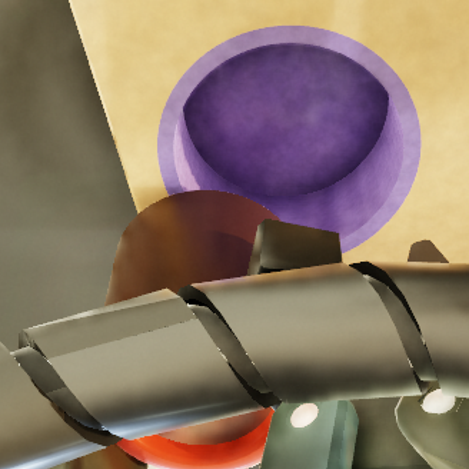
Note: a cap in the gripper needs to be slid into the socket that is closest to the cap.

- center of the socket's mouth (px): (287, 154)
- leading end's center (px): (208, 271)
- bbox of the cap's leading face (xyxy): [115, 188, 303, 344]
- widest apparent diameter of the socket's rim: 230 px
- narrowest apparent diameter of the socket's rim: 208 px
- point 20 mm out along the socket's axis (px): (290, 208)
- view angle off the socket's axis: 26.8 degrees
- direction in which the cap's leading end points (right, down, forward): [0.06, -0.55, 0.84]
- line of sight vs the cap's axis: 35.0 degrees
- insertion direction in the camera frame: [0.05, -0.54, 0.84]
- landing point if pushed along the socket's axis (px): (208, 270)

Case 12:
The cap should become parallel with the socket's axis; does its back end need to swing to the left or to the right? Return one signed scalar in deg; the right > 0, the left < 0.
+0.4

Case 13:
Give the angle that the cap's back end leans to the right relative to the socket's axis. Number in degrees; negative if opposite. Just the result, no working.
-0.4

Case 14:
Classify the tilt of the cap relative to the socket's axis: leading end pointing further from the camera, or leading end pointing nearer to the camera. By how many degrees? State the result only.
nearer, 0.6 degrees

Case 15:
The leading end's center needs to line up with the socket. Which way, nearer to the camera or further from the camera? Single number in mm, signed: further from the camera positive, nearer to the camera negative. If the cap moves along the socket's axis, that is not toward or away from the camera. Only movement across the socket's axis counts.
-26.7

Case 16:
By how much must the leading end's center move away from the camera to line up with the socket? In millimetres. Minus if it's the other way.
-26.7
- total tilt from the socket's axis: 0.7 degrees
